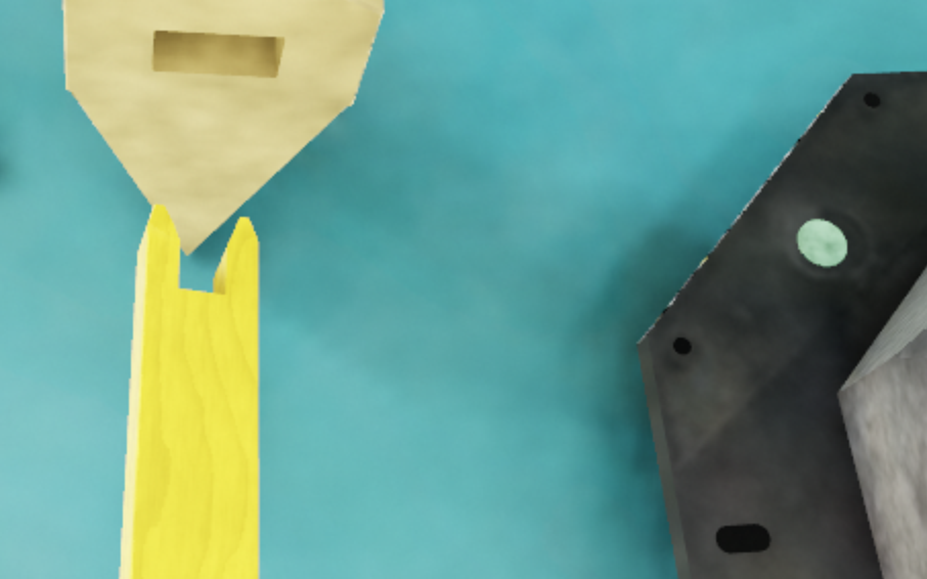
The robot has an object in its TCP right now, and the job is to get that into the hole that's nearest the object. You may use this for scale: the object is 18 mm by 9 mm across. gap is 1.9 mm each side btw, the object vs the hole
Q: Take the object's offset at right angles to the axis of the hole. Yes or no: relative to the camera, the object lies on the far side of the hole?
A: Yes
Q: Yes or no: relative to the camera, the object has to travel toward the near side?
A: Yes
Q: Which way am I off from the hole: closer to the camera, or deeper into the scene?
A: Deeper into the scene.
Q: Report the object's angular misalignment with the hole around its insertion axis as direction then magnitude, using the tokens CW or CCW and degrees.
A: CW 8
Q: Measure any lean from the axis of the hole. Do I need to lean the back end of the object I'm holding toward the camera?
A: No.
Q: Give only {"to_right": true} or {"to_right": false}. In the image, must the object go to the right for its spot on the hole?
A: {"to_right": true}
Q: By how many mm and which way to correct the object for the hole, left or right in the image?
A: 2.8 mm right
